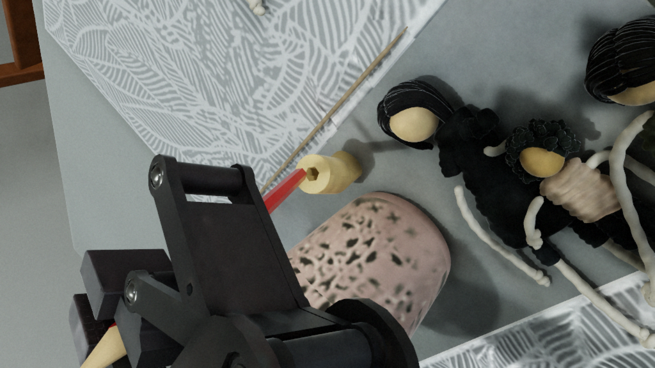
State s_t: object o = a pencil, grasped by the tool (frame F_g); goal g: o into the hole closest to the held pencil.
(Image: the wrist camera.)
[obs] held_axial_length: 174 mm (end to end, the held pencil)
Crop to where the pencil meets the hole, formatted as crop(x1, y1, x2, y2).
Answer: crop(250, 120, 350, 220)
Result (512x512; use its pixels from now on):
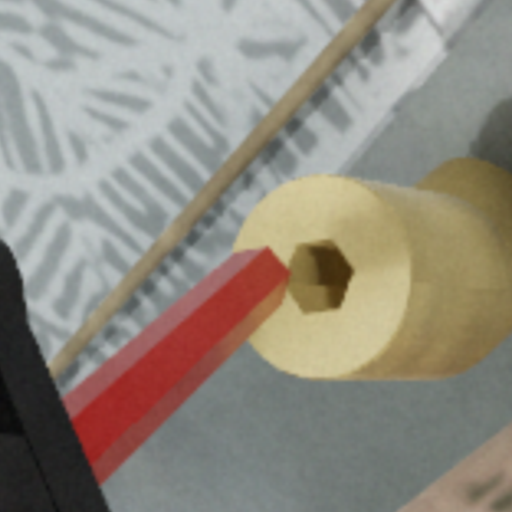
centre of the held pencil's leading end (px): (260, 276)
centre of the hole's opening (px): (318, 276)
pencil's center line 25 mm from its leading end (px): (194, 336)
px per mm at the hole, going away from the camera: 8.2
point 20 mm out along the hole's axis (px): (229, 268)
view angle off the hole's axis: 27°
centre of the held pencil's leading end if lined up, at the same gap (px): (275, 272)
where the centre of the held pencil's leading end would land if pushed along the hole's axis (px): (303, 280)

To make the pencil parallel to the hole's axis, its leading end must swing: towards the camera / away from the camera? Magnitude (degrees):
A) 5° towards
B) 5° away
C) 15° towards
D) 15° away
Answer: C

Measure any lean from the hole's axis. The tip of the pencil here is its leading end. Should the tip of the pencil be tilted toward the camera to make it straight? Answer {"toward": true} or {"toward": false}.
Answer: {"toward": true}

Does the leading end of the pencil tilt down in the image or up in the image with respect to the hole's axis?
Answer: up

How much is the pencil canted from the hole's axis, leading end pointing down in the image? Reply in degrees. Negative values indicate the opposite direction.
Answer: -14

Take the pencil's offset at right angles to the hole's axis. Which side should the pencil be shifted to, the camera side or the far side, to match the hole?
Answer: The camera side, 1.8 mm.

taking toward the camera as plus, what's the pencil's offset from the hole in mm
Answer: -1.8 mm
